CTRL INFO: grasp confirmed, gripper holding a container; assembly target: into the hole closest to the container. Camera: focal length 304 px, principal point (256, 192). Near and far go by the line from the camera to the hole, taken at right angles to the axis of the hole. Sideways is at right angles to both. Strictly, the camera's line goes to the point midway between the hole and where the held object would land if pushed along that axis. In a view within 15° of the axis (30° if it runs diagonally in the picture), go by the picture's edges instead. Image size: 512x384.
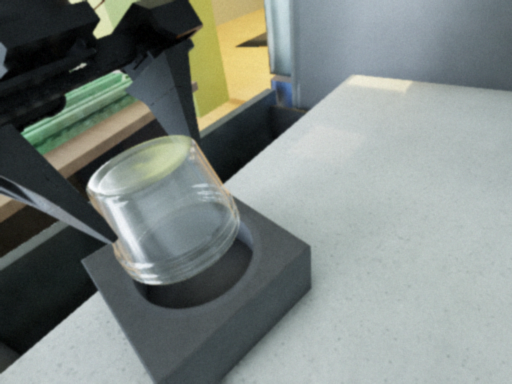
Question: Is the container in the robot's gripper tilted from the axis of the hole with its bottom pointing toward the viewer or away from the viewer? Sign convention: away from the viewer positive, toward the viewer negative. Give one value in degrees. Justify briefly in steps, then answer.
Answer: If it were straight, the container would be seen about 46° from end-on
It's seen about 55° from end-on
Its upper end leans 55 - 46 = 9° away from the viewer, so its bottom points toward the viewer
Answer: -9

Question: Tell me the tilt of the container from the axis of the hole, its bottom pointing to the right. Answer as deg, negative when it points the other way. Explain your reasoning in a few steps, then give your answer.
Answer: Bottom at (184, 237)
50 mm back along its center line: (151, 179)
If it were straight, that would be at (161, 181)
The difference has a component of 8.7 px to the left
At about 1.71 px/mm, that's 8.7 / 1.71 = 5.1 mm
Its upper end leans asin(5.1 / 50) = 6° that way, so its bottom points to the right
Answer: +6

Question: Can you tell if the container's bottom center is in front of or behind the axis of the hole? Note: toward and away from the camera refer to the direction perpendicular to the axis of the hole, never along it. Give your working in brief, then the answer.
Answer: Bottom at (184, 237), hole at (193, 252)
Gap along the axis ≈ 8.4 mm
Pushed straight in, it lands at (187, 245)
Its miss has a component of 8.8 px away from the viewer
Scale that way ≈ 1.01 px/mm
Offset = 8.8 / 1.01 = 8.7 mm
Answer: behind
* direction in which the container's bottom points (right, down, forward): [0.28, 0.79, 0.54]
